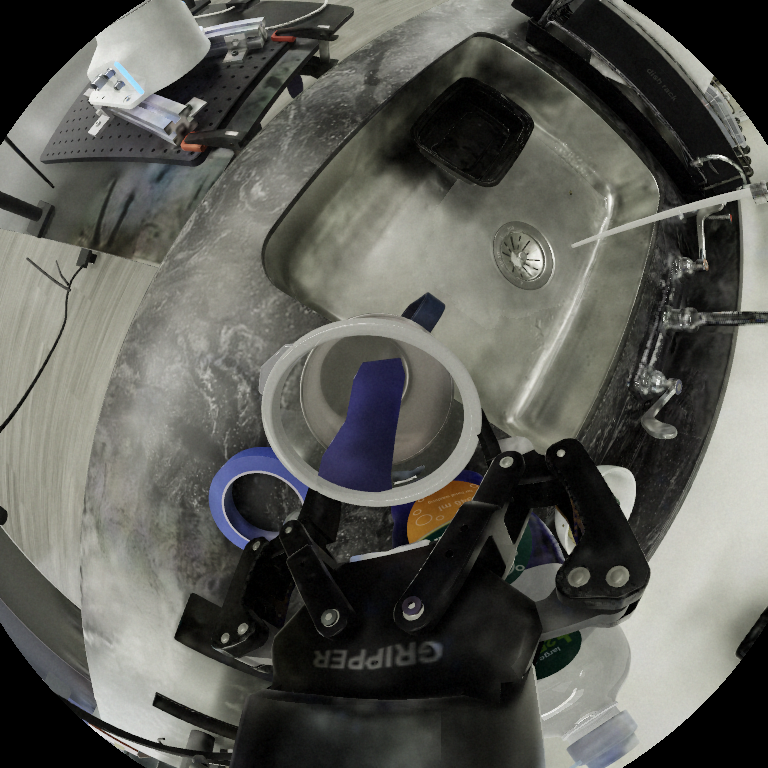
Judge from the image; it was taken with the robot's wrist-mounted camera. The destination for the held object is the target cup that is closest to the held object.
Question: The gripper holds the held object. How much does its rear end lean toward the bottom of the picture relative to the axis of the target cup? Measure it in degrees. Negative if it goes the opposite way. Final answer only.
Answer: 20.6

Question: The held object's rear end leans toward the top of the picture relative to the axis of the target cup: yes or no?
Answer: no

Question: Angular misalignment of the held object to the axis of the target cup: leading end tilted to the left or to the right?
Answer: right

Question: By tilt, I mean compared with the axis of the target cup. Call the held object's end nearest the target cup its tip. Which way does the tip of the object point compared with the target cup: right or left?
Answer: Right

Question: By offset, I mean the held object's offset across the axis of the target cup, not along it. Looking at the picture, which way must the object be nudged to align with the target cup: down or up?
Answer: Up

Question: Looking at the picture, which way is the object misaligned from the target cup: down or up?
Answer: Down
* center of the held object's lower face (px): [367, 427]
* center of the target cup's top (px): [379, 392]
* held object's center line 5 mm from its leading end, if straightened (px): [368, 430]
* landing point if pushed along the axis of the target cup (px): [362, 410]
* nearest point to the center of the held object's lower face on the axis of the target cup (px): [389, 405]
